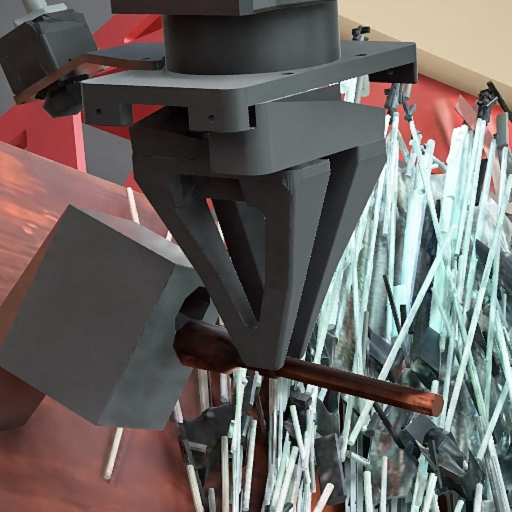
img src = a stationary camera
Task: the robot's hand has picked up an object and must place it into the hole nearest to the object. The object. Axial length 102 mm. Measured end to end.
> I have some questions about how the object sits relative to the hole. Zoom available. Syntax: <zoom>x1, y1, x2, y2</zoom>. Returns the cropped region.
<zoom>40, 160, 340, 460</zoom>
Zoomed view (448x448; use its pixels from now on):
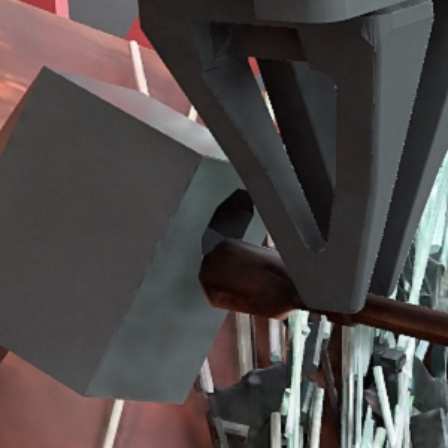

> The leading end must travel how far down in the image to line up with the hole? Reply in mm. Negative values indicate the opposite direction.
-10.4

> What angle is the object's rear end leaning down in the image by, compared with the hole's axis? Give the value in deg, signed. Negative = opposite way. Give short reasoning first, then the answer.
Leading end at (214, 270)
50 mm back along its center line: (392, 315)
If it were straight, that would be at (386, 370)
The difference has a component of 49.9 px up in the image
At about 4.48 px/mm, that's 49.9 / 4.48 = 11.1 mm
Its rear end leans asin(11.1 / 50) = 13° that way, so its leading end points down in the image
Answer: -13

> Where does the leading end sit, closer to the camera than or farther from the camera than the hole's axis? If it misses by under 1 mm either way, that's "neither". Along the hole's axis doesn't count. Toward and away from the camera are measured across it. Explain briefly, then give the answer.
Leading end at (214, 270), hole at (227, 226)
Gap along the axis ≈ 7.2 mm
Pushed straight in, it lands at (190, 256)
Its miss has a component of 17.2 px closer to the camera
Scale that way ≈ 1.93 px/mm
Offset = 17.2 / 1.93 = 8.9 mm
Answer: closer

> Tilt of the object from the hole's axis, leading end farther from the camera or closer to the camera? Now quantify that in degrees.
10° farther

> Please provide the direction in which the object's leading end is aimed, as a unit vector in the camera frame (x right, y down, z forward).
[-0.81, -0.18, 0.56]

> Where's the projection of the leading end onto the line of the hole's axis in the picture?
(251, 240)

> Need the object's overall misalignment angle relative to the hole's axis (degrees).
16
